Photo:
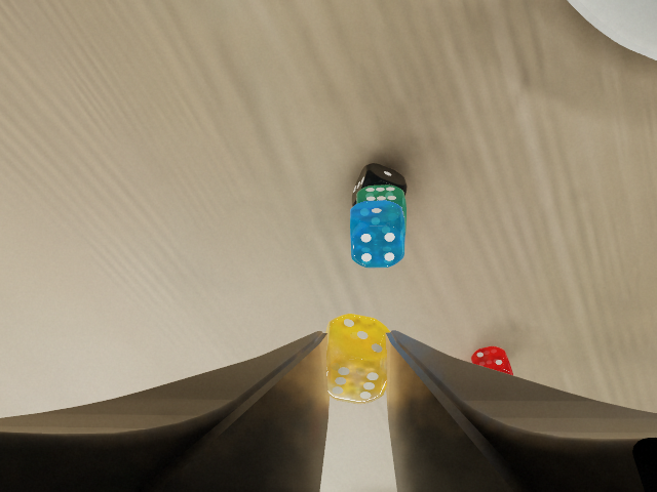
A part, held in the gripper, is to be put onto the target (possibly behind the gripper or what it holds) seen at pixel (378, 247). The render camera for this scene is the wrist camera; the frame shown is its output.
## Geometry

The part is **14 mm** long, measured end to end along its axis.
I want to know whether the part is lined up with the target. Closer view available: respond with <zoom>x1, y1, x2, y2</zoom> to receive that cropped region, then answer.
<zoom>240, 160, 490, 410</zoom>
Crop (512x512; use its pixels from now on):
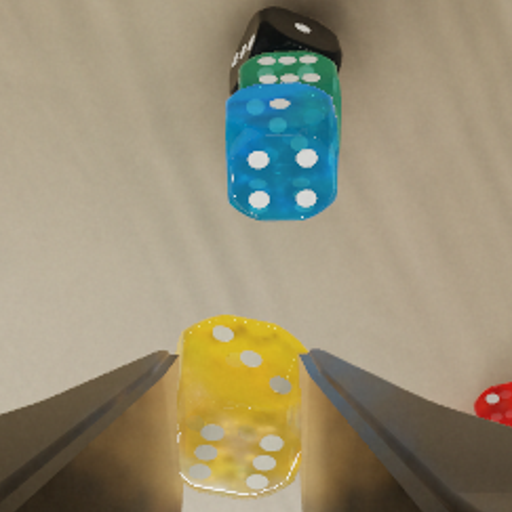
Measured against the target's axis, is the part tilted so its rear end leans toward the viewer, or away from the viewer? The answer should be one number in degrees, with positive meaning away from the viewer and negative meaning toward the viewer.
1
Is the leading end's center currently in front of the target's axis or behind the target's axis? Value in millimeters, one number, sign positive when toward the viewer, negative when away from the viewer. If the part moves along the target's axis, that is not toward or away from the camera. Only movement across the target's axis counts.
-10.5
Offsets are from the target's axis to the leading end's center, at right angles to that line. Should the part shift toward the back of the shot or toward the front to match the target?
Toward the front
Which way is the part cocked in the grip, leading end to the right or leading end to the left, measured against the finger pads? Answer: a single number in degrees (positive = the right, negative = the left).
0
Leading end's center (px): (235, 359)
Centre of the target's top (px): (282, 179)
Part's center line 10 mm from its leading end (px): (235, 427)
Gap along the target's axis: 20.6 mm
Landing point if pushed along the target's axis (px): (233, 249)
